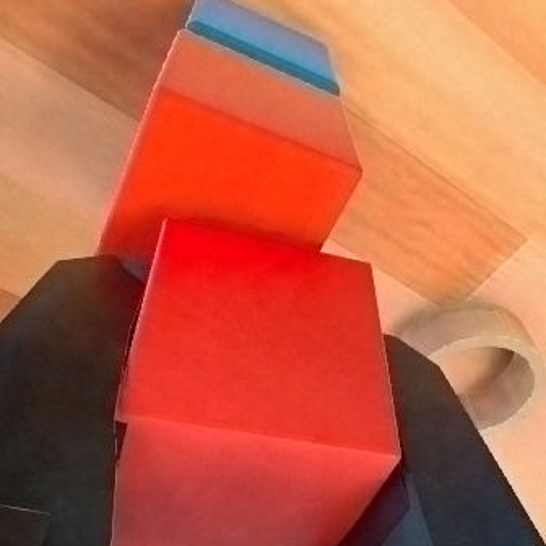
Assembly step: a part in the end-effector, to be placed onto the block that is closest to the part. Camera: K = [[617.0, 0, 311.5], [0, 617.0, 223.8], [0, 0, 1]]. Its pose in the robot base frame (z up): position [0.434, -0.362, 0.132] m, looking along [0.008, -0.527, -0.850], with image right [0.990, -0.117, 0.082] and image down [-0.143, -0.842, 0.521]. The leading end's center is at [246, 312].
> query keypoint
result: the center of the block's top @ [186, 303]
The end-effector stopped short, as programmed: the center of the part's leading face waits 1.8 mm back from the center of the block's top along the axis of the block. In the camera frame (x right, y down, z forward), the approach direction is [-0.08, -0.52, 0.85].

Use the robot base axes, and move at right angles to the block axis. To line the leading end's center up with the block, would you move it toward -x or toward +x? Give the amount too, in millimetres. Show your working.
Move to the right ≈ -9.1 mm, along [0.97, -0.26, 0.00]
Move away from the viewer ≈ 0.5 mm, along [-0.26, -0.97, 0.00]
x: -9.1 × 0.97 + 0.5 × -0.26 = -9.0 mm
Answer: -x, 9.0 mm

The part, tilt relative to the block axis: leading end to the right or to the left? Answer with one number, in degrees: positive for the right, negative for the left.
2

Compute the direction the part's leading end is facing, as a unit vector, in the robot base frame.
[0.06, 0.10, -0.99]

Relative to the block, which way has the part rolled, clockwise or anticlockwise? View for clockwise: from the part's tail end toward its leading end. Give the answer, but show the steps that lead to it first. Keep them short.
Across its leading end, its midline runs from [148, 293] to [338, 330]
Matched to the block, that would run from [151, 283] to [333, 339]
So it's rolled about 8° anticlockwise
Answer: anticlockwise

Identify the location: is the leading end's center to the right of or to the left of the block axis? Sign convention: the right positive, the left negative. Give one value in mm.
9.1

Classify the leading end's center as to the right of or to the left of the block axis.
right

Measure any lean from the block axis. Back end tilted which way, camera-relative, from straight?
Away from the camera.

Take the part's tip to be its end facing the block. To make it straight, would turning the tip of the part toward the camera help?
No

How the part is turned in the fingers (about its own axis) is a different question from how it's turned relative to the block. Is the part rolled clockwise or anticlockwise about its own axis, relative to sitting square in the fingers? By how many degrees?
anticlockwise, 6 degrees

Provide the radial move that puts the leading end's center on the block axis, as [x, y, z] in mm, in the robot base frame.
[-8.9, 1.8, 0.0]

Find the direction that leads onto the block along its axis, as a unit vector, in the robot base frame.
[0.00, 0.00, -1.00]

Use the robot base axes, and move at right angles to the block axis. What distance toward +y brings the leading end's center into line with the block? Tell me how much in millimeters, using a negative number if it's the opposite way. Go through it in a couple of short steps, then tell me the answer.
Move to the right ≈ -9.1 mm, along [0.97, -0.26, 0.00]
Move away from the viewer ≈ 0.5 mm, along [-0.26, -0.97, 0.00]
y: -9.1 × -0.26 + 0.5 × -0.97 = 1.9 mm
Answer: 1.9
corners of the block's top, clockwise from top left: [152, 85], [367, 172], [208, 452], [36, 411]
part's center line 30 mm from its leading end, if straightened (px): [244, 489]
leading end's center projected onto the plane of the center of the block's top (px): [246, 304]
